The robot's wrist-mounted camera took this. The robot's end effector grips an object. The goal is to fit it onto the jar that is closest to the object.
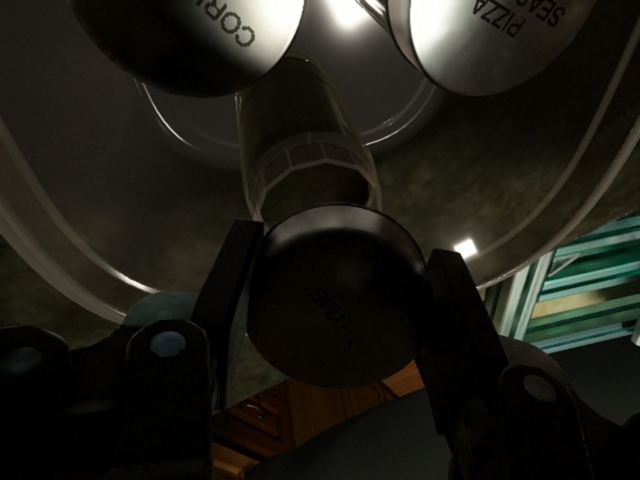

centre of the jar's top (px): (319, 216)
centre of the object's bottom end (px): (337, 284)
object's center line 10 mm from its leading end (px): (337, 306)
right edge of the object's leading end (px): (425, 265)
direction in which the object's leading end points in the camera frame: [0.05, -0.42, 0.91]
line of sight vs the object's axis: 30.9°
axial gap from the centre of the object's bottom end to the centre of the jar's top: 22.5 mm
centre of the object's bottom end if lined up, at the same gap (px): (336, 272)
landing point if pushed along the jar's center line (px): (321, 228)
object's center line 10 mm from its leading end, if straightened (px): (346, 315)

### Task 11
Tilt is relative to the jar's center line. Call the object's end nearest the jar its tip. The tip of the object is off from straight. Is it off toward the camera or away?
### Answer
away

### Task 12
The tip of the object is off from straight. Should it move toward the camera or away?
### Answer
toward

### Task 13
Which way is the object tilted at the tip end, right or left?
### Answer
Right

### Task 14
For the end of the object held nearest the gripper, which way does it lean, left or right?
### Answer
left

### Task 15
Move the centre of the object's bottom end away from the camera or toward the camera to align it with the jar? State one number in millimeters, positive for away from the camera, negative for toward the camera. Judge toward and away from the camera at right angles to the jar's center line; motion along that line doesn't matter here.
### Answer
-4.5

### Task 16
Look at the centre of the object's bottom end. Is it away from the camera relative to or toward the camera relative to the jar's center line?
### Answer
away
